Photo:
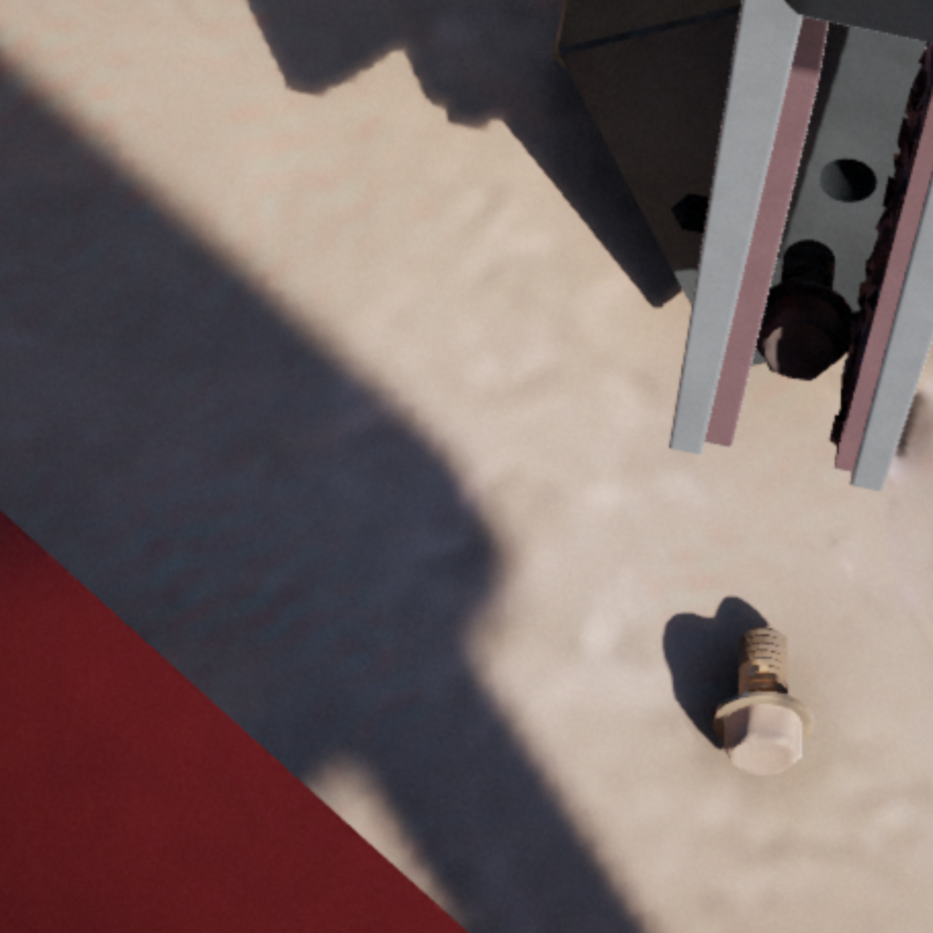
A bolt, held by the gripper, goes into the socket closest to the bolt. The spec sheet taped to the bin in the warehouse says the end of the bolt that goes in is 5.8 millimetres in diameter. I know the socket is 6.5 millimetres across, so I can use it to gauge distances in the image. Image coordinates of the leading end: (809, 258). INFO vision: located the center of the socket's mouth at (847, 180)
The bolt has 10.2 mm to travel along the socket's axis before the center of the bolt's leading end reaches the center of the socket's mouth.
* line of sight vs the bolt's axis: 33.1°
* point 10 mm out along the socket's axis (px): (840, 240)
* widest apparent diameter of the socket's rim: 58 px
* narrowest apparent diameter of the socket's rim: 43 px
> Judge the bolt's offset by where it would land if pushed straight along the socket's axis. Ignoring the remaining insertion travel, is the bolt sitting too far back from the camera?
Yes.
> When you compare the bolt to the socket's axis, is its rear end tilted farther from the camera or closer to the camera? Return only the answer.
closer
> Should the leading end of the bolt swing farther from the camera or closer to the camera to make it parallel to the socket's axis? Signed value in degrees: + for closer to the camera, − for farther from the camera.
9.8
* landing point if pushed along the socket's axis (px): (817, 197)
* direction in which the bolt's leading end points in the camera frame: [0.09, -0.55, 0.83]
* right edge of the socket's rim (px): (876, 184)
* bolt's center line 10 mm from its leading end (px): (803, 308)
